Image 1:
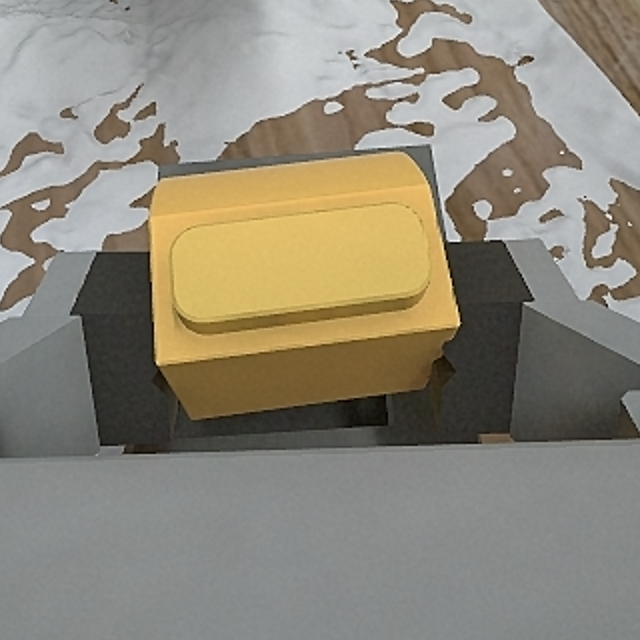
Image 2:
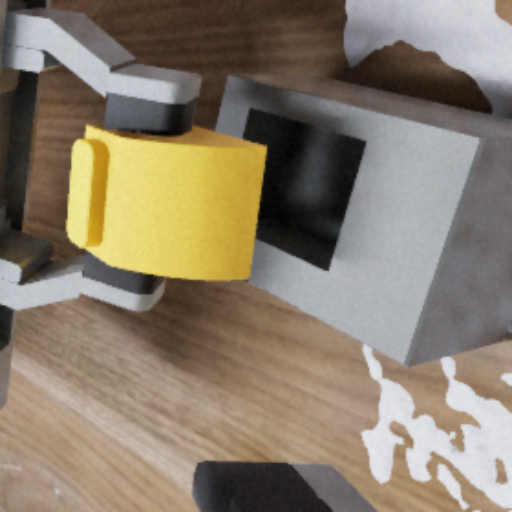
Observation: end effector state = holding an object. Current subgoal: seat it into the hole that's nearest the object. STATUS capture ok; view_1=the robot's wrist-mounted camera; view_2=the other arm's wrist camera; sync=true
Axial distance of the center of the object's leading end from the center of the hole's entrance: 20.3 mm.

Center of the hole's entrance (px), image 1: [284, 334]
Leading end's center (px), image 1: [294, 293]
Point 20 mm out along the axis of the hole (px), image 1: [271, 270]
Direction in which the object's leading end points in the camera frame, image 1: [0.00, 0.46, 0.89]
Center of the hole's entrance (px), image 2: [287, 185]
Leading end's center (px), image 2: [215, 196]
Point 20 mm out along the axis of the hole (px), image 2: [233, 189]
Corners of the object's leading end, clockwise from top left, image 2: [184, 122], [268, 146], [250, 278], [172, 236]
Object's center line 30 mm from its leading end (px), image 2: [107, 201]
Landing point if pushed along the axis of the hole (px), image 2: [269, 192]
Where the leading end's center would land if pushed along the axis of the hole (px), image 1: [304, 357]

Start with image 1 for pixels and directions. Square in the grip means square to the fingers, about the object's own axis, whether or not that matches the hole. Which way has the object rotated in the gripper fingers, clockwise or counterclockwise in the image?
Counterclockwise

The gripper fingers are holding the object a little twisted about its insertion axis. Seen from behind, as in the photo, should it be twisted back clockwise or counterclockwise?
Clockwise

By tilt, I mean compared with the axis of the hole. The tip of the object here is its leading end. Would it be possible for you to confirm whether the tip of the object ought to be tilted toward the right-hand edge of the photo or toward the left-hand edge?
It ought to be tilted toward the right-hand edge.

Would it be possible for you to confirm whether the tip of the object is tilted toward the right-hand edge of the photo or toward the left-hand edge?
It is tilted toward the left-hand edge.

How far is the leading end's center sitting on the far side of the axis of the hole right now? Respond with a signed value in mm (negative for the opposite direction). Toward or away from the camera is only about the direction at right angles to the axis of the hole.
-4.8

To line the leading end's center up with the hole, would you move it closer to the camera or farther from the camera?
Farther

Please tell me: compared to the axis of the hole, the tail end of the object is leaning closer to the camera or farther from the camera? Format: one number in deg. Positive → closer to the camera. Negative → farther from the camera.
12

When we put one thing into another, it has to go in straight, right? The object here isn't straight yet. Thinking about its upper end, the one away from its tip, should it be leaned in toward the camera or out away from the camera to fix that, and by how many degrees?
Out away from the camera, 12 degrees.

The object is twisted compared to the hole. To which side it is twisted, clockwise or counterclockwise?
Counterclockwise

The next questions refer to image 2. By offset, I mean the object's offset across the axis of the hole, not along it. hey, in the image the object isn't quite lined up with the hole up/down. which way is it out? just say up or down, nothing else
down
